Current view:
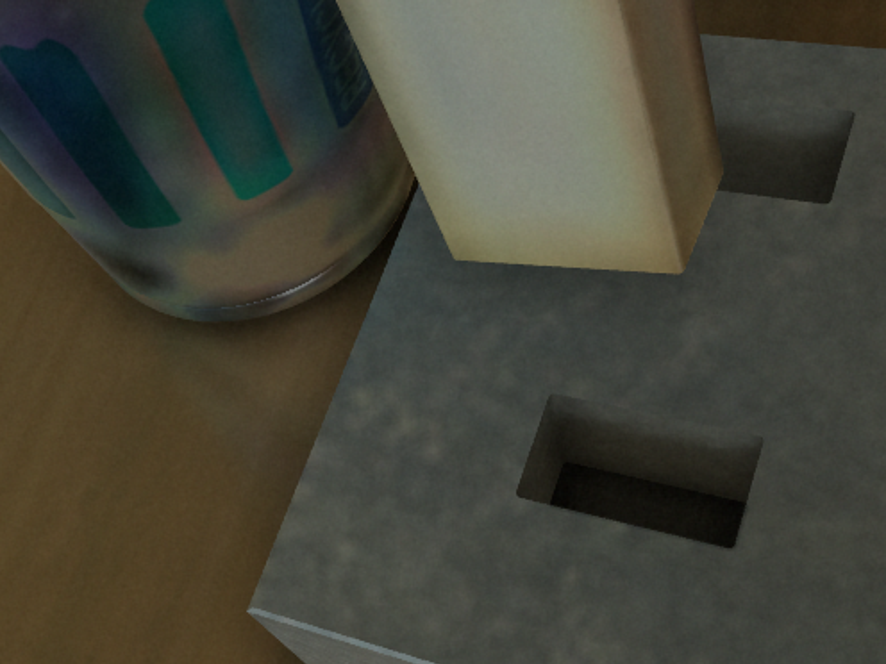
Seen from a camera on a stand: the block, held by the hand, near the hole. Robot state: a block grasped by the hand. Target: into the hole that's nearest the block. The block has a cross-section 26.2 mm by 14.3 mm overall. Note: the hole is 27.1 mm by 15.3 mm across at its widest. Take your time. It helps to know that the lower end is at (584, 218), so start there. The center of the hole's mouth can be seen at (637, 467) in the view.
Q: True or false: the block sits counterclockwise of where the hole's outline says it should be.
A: False.
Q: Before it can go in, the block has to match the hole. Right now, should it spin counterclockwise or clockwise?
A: counterclockwise
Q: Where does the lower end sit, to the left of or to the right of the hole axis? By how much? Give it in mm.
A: Left, 3.4 mm
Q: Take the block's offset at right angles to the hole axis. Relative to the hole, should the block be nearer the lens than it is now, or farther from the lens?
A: Nearer
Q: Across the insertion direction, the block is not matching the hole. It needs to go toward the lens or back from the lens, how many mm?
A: Toward the lens, 16.4 mm.
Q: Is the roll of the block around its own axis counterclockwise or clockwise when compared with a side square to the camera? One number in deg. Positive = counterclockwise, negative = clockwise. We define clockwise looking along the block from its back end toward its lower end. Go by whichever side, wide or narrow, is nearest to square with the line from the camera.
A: -32
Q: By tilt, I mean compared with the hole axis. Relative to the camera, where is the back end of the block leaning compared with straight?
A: Away from the camera
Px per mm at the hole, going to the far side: 7.3
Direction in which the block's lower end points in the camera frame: [0.39, 0.51, 0.76]
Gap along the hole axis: 29.8 mm
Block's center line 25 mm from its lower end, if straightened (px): (564, 47)
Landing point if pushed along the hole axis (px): (599, 356)
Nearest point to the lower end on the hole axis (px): (629, 346)
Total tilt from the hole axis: 13°
